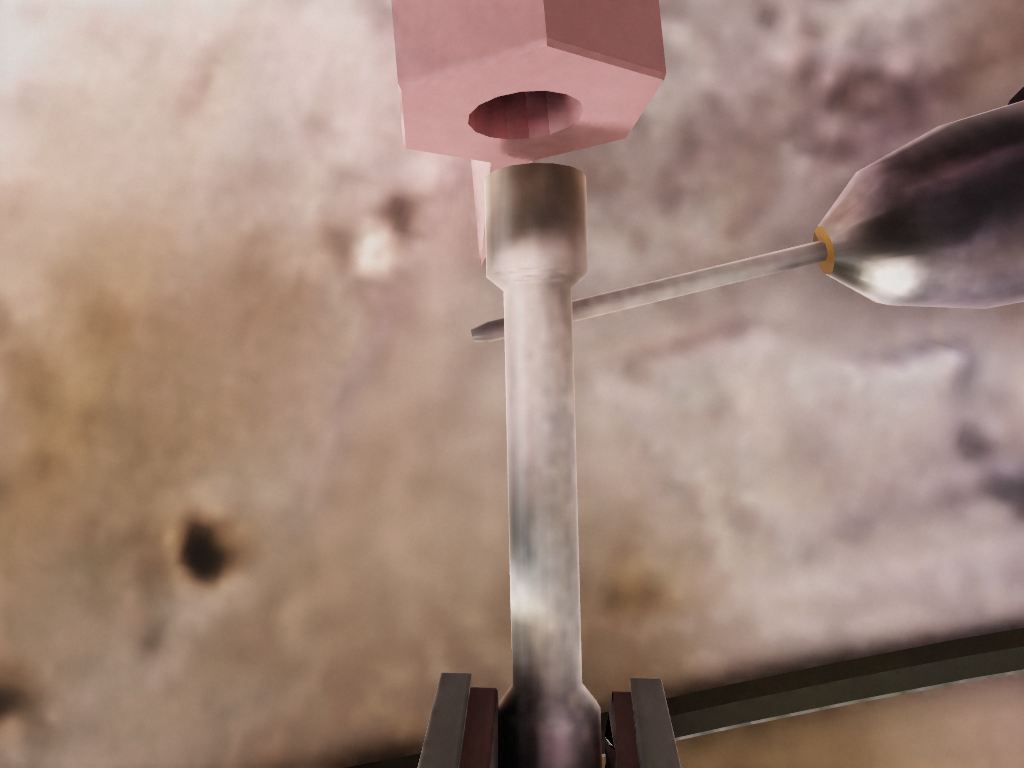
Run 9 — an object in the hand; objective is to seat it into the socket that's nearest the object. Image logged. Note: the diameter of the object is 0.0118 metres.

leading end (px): (534, 179)
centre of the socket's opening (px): (525, 116)
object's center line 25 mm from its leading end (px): (540, 392)
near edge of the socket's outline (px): (523, 91)
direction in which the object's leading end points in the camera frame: [-0.02, -1.00, 0.04]
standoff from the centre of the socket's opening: 4.7 mm
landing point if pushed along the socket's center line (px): (531, 140)
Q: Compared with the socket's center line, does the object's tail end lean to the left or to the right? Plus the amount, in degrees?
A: 4° left
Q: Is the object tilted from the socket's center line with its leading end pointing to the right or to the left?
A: right
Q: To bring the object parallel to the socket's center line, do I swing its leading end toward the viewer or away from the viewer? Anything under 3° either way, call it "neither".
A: neither
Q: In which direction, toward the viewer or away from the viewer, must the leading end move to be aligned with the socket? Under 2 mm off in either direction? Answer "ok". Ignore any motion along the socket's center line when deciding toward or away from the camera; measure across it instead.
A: toward
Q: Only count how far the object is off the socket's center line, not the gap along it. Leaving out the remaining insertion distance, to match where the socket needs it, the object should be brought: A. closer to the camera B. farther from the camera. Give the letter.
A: A
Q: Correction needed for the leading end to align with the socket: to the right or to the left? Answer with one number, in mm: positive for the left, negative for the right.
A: 0.4
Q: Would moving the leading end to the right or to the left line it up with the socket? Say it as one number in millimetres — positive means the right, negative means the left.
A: -0.4
